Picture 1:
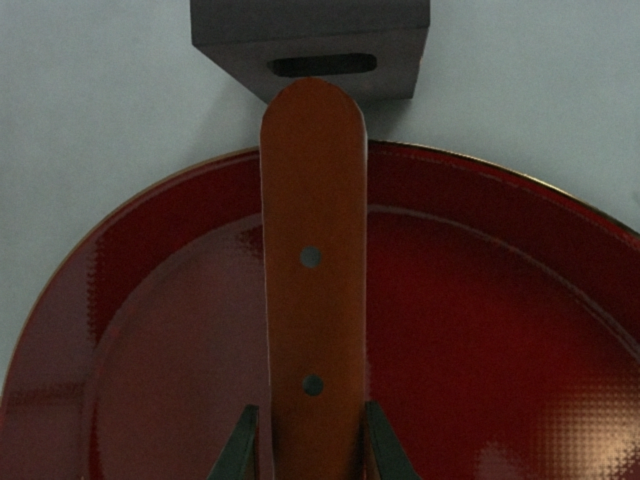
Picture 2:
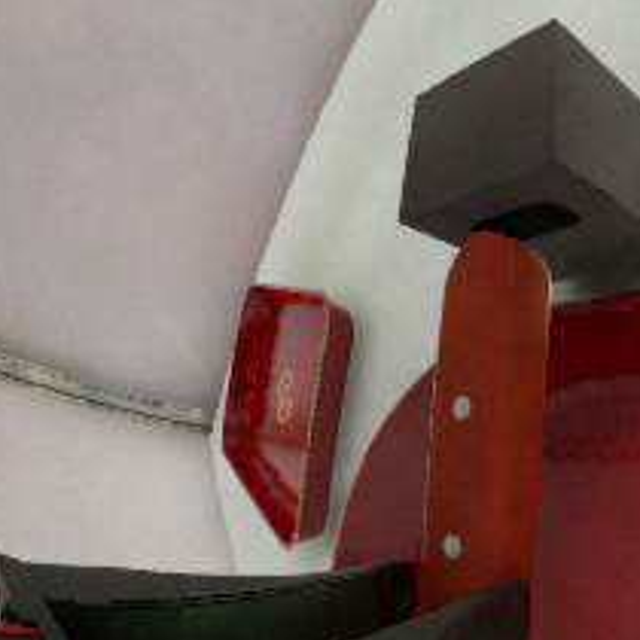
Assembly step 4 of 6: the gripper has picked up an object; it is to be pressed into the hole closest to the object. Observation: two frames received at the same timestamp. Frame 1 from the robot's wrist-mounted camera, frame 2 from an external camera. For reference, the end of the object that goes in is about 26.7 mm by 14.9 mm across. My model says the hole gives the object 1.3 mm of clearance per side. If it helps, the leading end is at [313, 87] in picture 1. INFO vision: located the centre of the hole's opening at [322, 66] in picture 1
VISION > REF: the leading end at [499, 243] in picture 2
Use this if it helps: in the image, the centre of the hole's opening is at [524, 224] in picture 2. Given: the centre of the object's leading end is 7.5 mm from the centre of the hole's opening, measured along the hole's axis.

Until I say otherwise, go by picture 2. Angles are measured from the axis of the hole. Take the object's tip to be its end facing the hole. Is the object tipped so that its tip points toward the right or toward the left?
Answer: Its tip points toward the right.
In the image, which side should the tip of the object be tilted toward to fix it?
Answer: Left
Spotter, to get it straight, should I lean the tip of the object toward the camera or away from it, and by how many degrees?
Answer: Toward the camera, 4°
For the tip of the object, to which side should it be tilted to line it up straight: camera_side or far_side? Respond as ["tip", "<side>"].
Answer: ["tip", "camera_side"]
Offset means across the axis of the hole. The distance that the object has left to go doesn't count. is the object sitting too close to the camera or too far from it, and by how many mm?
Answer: too close to the camera, 5 mm
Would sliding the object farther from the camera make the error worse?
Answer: No
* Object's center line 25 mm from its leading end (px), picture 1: [314, 185]
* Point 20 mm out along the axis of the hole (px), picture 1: [324, 141]
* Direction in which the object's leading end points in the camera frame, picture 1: [-0.02, -1.00, 0.00]
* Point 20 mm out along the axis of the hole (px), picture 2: [524, 296]
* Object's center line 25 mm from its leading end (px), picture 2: [491, 338]
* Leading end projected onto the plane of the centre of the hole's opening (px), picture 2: [500, 215]
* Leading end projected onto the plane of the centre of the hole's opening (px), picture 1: [312, 57]
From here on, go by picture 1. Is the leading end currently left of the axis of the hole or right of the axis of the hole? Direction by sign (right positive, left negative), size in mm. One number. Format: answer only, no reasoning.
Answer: -3
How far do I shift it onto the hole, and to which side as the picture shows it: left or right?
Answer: 3 mm to the right
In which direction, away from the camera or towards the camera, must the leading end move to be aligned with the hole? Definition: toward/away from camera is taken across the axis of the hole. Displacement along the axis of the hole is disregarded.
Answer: Away
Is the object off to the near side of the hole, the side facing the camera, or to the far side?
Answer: near
